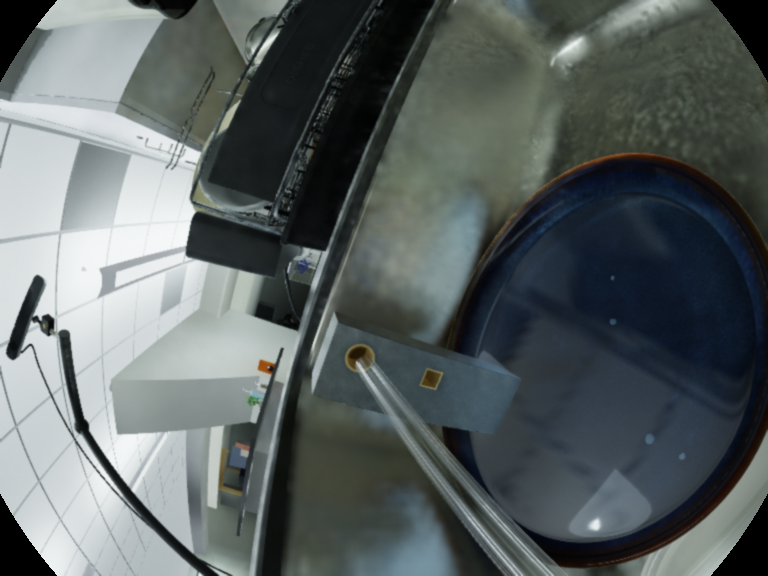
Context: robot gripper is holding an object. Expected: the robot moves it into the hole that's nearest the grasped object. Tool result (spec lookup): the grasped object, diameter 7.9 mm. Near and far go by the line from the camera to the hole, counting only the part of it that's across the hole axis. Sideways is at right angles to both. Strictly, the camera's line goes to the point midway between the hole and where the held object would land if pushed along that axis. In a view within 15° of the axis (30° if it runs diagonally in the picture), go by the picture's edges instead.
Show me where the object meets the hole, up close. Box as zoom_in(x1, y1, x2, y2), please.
zoom_in(300, 290, 400, 390)
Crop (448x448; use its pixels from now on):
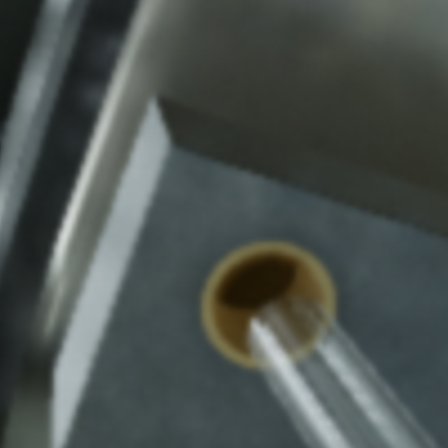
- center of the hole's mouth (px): (268, 306)
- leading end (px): (289, 334)
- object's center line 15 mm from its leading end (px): (341, 406)
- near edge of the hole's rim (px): (246, 257)
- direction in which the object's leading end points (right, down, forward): [-0.34, -0.17, 0.93]
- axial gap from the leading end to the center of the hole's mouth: 0.018 m
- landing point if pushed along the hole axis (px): (262, 277)
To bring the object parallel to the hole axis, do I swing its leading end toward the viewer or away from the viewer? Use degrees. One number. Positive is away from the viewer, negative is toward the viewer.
7
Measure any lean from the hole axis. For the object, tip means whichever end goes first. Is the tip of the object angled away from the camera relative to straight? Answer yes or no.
no
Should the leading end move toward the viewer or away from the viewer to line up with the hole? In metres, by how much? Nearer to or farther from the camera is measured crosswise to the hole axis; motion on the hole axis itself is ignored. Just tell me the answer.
away, 0.003 m
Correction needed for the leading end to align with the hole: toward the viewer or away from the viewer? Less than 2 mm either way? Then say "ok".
away
